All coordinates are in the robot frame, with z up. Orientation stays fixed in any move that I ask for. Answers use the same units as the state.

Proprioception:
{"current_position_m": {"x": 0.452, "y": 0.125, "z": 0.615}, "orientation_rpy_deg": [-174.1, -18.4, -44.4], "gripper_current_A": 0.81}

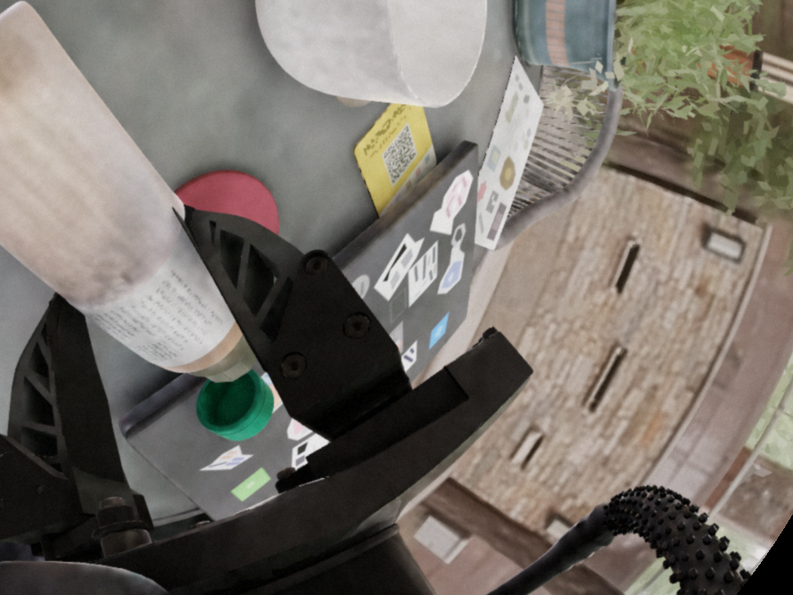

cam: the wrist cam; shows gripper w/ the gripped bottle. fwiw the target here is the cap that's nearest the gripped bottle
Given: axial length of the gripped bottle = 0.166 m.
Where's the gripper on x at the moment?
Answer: 0.452
